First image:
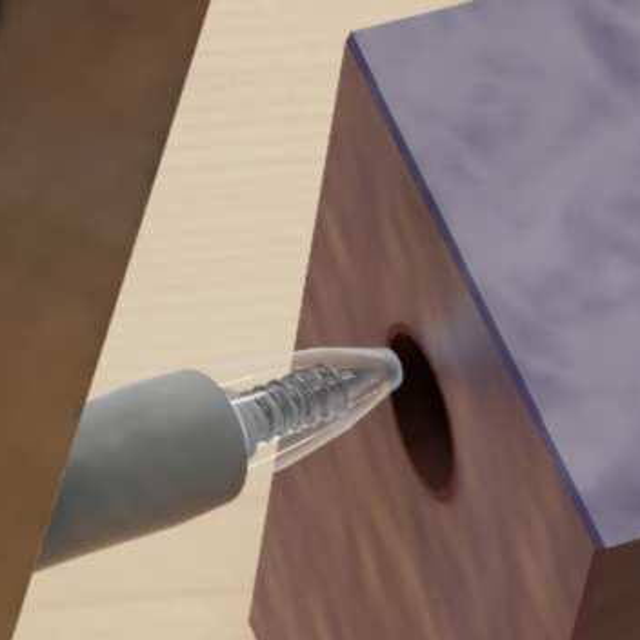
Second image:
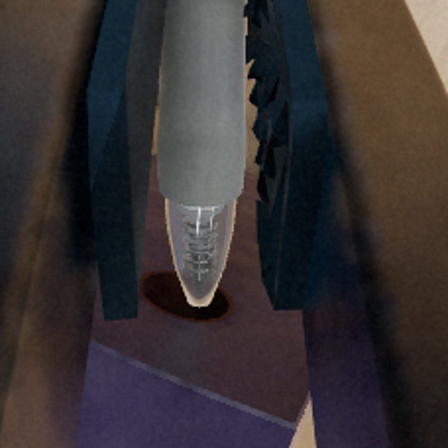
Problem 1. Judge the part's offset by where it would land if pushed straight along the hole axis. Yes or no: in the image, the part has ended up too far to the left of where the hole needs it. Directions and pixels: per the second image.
No

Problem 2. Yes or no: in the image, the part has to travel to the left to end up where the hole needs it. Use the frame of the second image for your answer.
Yes

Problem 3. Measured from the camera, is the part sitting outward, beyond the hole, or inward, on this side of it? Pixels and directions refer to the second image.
Inward

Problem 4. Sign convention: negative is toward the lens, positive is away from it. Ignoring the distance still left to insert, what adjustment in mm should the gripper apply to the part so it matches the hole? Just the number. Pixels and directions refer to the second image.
3.7

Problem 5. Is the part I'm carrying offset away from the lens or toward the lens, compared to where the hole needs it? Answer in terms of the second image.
It's offset toward the lens.

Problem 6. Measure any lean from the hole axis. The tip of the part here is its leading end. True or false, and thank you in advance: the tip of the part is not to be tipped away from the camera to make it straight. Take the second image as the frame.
True

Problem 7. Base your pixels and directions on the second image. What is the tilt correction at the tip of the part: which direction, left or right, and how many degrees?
Left, 13°

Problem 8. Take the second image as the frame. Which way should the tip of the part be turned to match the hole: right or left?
Left
